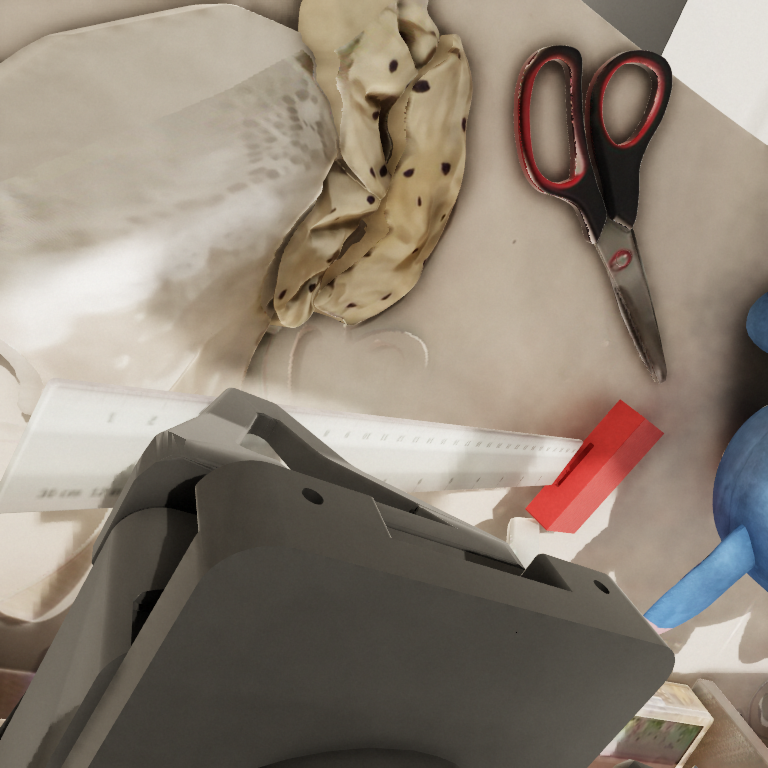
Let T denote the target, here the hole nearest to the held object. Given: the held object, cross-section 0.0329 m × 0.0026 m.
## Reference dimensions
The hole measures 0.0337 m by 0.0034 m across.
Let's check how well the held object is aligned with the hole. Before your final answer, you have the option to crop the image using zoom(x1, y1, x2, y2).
zoom(500, 380, 640, 520)
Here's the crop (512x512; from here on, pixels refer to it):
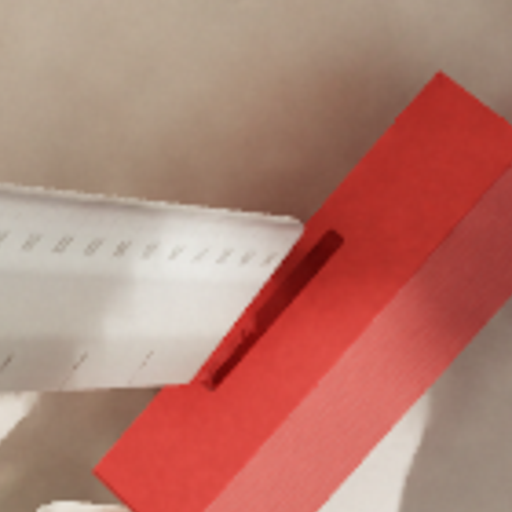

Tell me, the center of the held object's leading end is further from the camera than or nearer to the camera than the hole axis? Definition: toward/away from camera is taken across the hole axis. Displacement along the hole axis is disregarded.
Further

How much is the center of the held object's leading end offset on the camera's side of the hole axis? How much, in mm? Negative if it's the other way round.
-2

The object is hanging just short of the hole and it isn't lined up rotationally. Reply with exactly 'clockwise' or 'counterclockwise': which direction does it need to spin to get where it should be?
clockwise

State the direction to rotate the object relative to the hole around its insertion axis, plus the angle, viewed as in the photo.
clockwise, 2°

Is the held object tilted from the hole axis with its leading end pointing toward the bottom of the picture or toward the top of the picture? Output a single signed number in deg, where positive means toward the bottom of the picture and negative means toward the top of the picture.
-7

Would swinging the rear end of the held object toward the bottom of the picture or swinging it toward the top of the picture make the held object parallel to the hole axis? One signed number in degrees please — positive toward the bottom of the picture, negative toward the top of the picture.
-7
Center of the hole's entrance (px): (270, 311)
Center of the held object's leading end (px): (241, 302)
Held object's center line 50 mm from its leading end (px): (122, 298)
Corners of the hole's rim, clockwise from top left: (330, 226), (346, 239), (211, 394), (196, 380)
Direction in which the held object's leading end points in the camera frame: [0.58, 0.11, 0.81]
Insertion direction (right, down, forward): [0.56, 0.22, 0.80]
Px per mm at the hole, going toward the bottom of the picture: 6.1
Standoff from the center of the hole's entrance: 8 mm
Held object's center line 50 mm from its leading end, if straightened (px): (128, 258)
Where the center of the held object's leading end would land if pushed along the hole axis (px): (258, 308)
